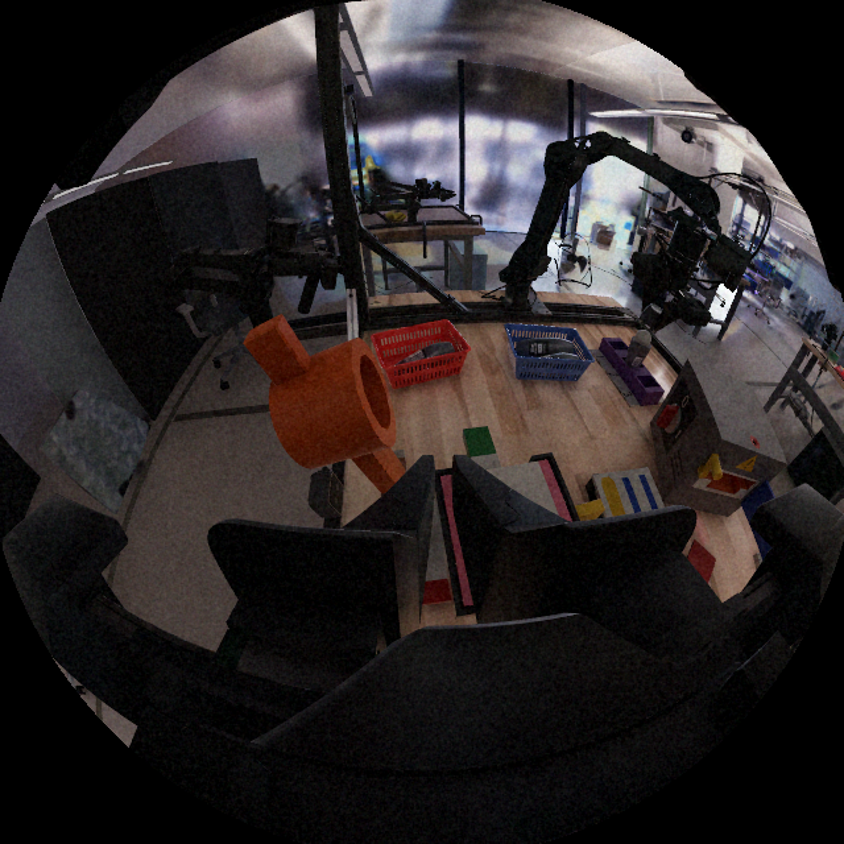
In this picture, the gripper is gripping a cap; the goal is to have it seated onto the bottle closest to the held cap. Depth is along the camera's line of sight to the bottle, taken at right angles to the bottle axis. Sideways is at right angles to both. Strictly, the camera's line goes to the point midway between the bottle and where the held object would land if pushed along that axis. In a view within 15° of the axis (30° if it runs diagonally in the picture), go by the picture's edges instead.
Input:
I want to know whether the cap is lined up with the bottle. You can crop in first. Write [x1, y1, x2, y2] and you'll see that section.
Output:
[580, 260, 720, 400]
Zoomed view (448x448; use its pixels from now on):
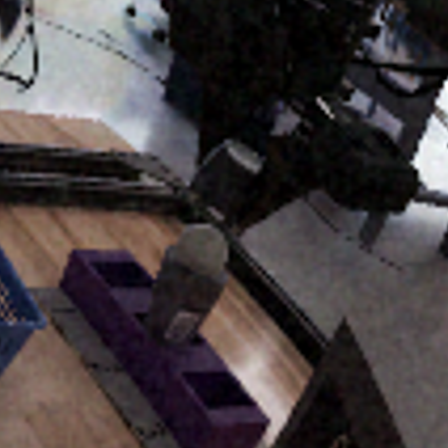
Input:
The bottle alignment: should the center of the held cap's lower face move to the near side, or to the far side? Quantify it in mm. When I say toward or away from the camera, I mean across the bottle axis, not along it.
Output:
Can't tell exactly from this view: somewhere between 22.0 mm to the near side and 7.0 mm to the far side. A closer look or another angle would help.
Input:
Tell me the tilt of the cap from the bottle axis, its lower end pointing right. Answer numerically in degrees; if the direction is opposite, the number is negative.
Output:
-7
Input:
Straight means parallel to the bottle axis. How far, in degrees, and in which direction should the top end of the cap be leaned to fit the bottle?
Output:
7° to the left
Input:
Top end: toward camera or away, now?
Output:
toward
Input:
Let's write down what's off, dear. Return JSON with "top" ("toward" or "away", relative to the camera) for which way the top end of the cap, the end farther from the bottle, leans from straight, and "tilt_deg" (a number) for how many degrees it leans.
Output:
{"top": "toward", "tilt_deg": 5}
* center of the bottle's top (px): [211, 228]
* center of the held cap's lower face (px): [224, 197]
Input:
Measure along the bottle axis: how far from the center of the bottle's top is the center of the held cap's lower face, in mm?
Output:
Hard to tell from this far: about 10 to 75 mm. A closer look would settle it.
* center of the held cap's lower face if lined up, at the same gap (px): [224, 195]
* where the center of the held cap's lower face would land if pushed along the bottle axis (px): [211, 230]
